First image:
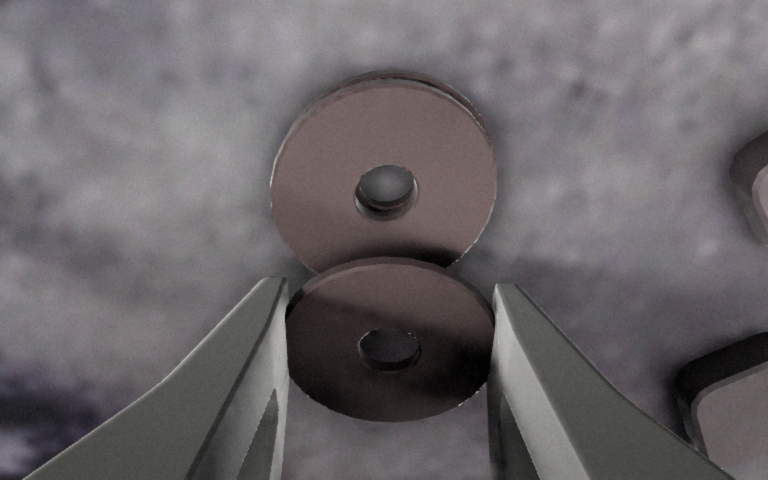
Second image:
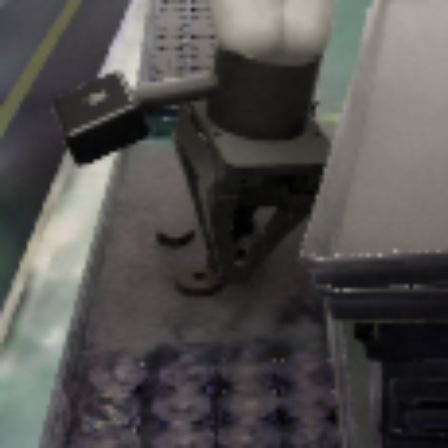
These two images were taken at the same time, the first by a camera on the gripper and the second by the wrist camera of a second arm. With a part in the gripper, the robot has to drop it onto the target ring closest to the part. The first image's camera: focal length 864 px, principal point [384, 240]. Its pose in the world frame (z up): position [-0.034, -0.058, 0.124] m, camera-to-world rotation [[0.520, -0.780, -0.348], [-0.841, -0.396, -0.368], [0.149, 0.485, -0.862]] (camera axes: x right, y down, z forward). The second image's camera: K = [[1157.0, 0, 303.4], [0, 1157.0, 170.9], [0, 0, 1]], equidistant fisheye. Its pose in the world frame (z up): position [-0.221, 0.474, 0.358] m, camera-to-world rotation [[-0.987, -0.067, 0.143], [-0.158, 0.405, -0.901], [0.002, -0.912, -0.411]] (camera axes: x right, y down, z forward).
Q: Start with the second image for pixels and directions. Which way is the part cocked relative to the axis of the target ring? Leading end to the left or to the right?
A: left
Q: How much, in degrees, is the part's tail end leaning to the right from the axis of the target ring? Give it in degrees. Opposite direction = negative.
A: 11
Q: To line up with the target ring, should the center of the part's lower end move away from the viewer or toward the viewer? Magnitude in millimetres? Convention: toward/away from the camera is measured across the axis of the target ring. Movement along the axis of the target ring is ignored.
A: 5.6 mm toward
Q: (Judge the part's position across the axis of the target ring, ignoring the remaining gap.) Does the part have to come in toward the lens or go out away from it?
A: in
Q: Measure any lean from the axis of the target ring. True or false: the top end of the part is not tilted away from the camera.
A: True
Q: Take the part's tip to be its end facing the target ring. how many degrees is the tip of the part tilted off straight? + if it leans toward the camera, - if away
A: -7°
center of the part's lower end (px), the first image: [389, 339]
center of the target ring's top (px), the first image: [386, 194]
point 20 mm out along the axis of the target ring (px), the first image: [414, 276]
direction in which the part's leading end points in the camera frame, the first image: [0.02, -0.62, 0.79]
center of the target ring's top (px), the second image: [199, 276]
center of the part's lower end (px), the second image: [230, 263]
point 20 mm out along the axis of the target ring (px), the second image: [198, 245]
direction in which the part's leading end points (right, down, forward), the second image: [-0.21, 0.85, 0.49]
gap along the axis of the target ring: 4.6 mm
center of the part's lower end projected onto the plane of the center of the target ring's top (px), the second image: [230, 270]
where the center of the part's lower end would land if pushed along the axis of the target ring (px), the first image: [384, 320]
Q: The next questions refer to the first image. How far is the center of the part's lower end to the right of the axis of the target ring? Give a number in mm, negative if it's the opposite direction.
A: -5.1
